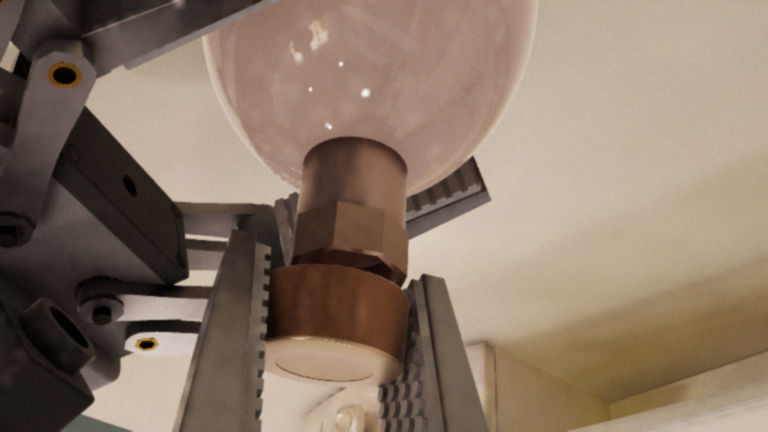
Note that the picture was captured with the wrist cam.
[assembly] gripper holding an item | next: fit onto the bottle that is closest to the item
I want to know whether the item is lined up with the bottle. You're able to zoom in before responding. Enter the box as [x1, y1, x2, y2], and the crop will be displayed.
[170, 162, 440, 432]
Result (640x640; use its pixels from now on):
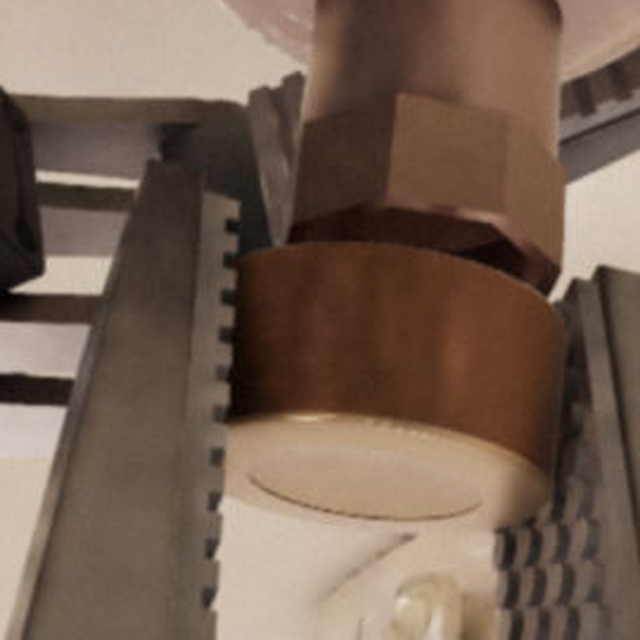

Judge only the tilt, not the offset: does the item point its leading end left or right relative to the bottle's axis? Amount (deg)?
right, 2 degrees

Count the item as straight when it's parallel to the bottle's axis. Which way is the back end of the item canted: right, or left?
It's canted left.

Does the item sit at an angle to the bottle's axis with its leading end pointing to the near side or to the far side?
near side
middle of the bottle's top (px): (415, 276)
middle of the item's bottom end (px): (388, 311)
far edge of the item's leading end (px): (384, 372)
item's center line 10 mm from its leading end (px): (372, 429)
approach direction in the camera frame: [0.05, -0.81, 0.58]
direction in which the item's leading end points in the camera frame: [0.10, -0.89, 0.44]
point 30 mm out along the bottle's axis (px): (385, 626)
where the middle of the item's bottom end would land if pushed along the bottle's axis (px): (391, 275)
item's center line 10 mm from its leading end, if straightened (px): (377, 422)
